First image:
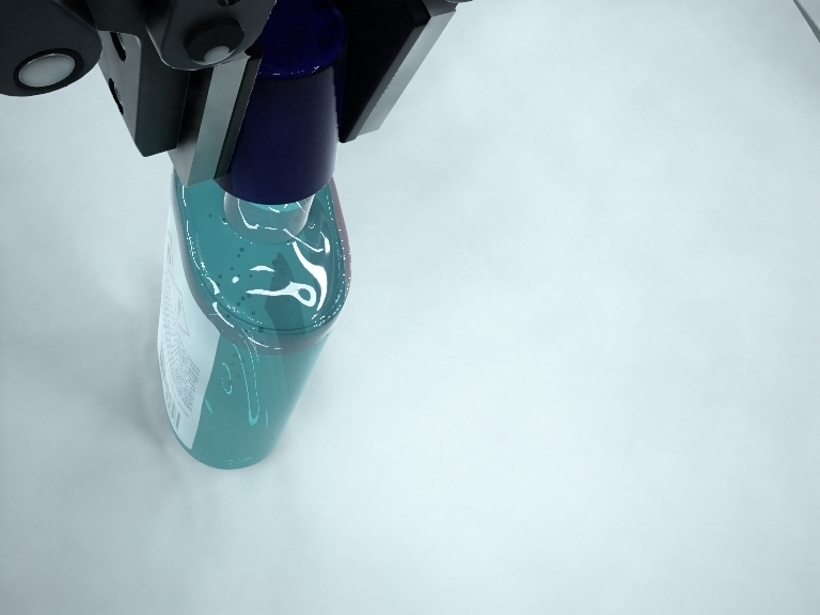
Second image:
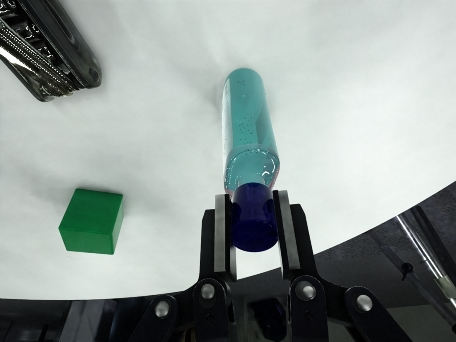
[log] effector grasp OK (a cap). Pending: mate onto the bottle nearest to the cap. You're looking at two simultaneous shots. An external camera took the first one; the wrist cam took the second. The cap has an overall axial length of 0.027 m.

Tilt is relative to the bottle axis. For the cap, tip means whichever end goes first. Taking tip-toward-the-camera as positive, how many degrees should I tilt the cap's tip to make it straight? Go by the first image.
-8 degrees
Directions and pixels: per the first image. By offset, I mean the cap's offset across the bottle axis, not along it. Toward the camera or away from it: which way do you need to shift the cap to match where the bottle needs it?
Toward
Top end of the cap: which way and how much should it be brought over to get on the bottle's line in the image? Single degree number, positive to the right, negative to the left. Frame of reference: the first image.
10°
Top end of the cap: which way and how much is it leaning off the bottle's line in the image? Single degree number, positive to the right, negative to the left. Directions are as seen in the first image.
-10°
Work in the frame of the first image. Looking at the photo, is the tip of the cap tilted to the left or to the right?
To the right.
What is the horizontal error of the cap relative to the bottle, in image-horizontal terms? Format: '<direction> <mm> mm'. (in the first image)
left 1 mm
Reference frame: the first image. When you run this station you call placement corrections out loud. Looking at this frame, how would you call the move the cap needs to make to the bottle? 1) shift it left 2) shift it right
2
